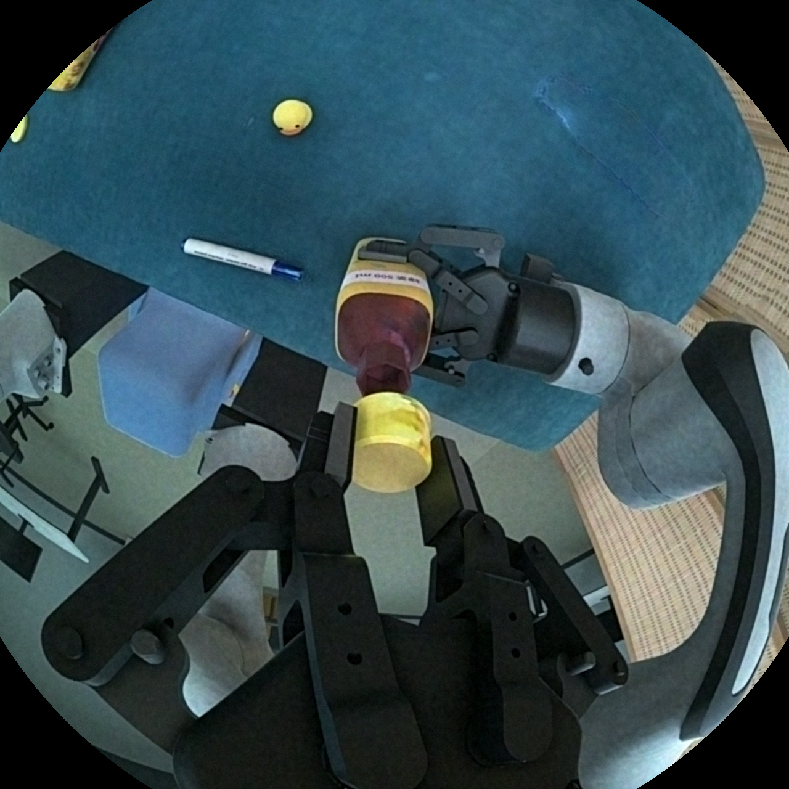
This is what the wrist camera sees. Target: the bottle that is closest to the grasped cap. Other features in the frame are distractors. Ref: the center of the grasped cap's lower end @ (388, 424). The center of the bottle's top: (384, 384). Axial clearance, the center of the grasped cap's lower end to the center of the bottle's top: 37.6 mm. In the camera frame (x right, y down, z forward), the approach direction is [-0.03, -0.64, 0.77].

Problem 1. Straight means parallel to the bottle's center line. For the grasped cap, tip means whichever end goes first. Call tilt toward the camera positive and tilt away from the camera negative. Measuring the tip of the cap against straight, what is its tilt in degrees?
-2°
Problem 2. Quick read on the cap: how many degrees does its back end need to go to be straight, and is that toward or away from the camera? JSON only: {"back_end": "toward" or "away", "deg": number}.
{"back_end": "away", "deg": 2}
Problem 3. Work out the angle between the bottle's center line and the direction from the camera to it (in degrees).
38
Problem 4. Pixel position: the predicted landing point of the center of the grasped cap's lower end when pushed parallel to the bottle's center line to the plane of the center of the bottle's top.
(387, 369)
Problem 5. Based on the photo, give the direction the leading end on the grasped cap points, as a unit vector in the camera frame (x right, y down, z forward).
[0.00, -0.61, 0.79]
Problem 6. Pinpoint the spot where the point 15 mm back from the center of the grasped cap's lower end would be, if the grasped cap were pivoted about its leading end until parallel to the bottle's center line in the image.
(389, 454)
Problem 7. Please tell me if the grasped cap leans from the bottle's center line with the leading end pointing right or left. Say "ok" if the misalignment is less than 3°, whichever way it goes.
ok
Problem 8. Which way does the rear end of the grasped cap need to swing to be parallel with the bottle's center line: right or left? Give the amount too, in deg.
2° right
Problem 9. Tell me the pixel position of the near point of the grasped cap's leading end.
(388, 390)
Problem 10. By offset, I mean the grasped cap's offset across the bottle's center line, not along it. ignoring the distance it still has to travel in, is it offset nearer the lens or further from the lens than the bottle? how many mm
nearer the lens, 9 mm
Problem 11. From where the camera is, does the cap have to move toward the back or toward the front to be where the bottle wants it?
back
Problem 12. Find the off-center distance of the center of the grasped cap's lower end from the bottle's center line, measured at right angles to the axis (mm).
9
